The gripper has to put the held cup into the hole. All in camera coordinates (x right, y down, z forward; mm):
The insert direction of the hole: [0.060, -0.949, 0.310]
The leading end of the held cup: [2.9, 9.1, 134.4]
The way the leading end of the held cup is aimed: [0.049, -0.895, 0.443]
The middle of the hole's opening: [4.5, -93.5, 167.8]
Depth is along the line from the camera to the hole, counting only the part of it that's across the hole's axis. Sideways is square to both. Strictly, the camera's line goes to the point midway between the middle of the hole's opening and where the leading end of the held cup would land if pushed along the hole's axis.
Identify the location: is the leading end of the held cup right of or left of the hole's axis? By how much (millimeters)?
Right, 4.9 mm
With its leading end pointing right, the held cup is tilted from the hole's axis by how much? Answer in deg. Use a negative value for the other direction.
0
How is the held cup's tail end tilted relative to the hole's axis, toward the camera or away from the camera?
Toward
